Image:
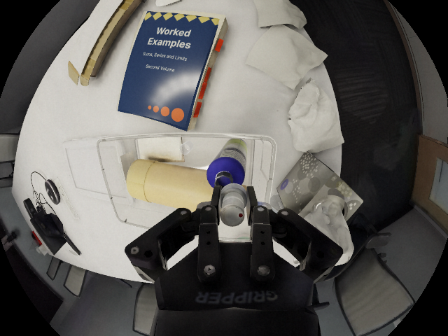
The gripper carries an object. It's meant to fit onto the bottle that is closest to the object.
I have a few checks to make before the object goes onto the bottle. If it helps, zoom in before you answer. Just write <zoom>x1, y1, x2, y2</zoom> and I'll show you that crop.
<zoom>200, 160, 300, 260</zoom>
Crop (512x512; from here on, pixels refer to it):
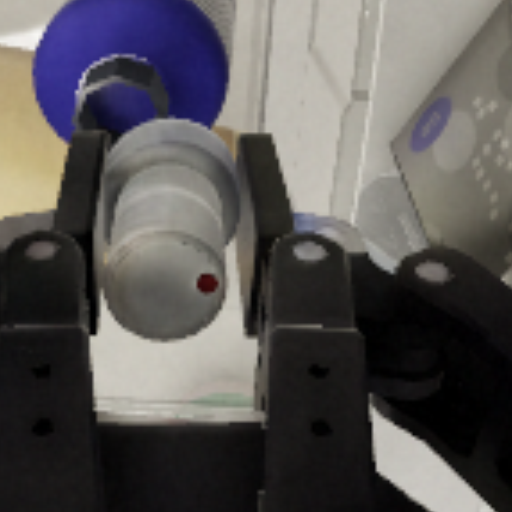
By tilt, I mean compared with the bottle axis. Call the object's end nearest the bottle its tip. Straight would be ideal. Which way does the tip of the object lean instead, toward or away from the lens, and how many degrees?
Away from the lens, 13°
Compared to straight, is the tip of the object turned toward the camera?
No
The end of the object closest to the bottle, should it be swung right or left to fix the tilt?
It should be swung right.
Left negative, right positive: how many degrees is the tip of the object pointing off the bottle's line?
-2°
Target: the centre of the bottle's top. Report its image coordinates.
(119, 119)
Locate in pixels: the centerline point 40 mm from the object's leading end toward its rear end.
(174, 267)
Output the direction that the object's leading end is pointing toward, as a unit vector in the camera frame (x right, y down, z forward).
[0.04, -0.16, 0.99]
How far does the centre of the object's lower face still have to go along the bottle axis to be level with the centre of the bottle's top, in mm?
29.5 mm
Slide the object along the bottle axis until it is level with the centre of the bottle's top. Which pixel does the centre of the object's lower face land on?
(175, 119)
